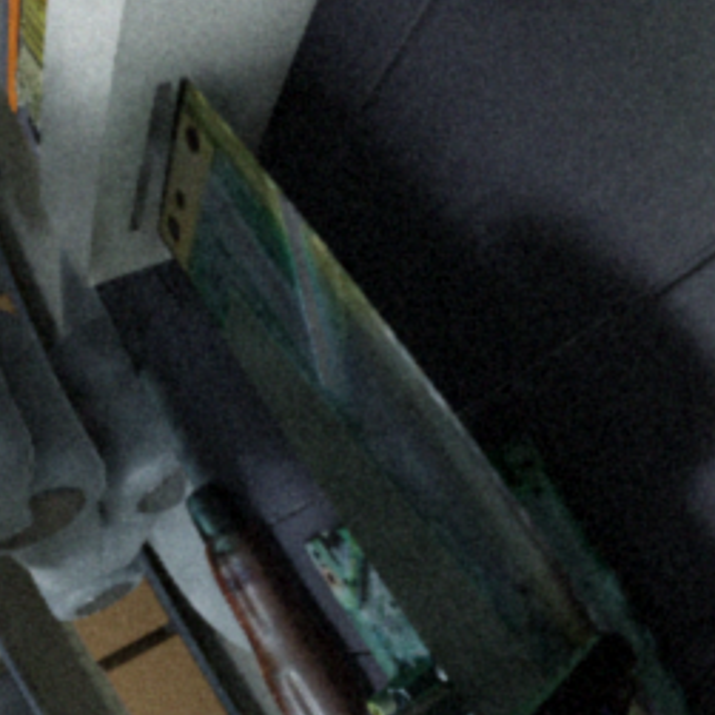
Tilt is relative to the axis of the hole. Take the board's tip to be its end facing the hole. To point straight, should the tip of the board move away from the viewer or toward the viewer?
toward
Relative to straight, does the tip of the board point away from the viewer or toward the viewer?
away
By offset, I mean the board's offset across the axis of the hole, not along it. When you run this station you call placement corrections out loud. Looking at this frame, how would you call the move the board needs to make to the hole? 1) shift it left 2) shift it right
1
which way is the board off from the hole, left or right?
right
